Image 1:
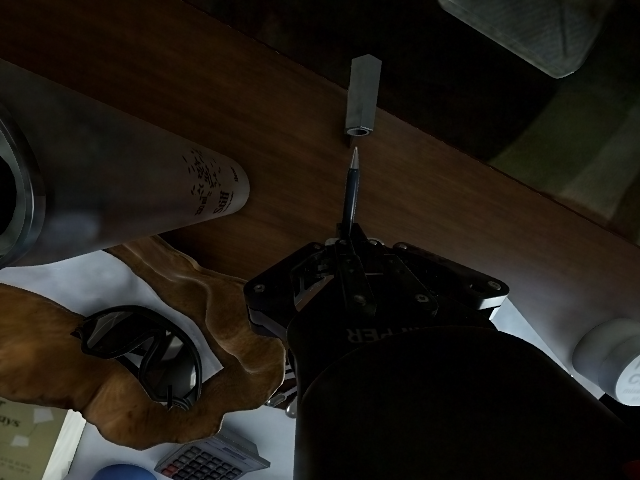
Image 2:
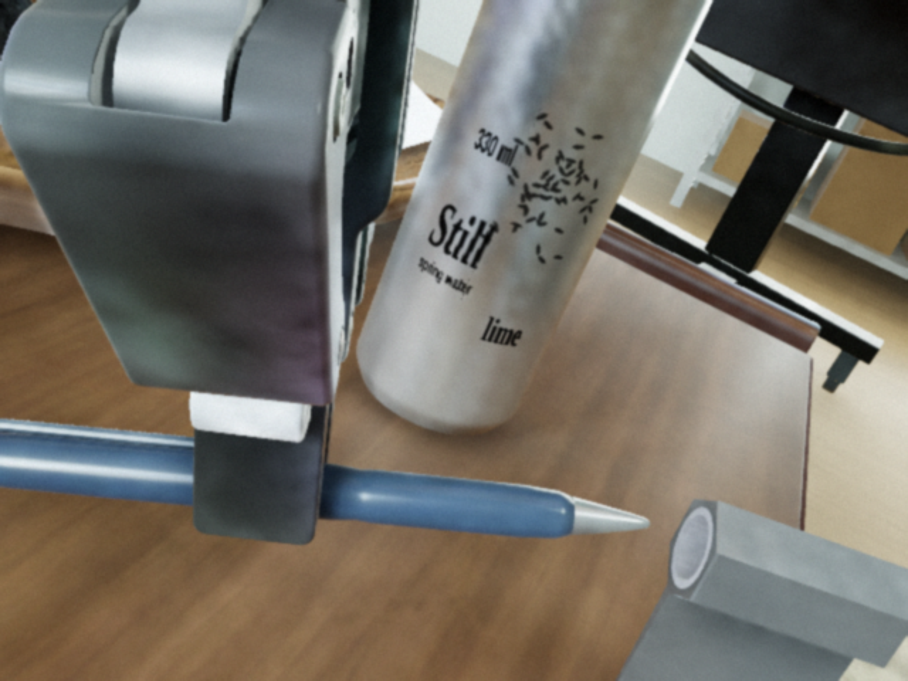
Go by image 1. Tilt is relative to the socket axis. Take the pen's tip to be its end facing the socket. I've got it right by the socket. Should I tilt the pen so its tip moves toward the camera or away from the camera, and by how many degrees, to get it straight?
Tip away from the camera, 14.5°

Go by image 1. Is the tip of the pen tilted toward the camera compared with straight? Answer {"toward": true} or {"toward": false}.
{"toward": true}

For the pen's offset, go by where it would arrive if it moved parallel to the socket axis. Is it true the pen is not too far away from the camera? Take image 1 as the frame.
Yes

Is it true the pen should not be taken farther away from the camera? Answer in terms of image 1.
No
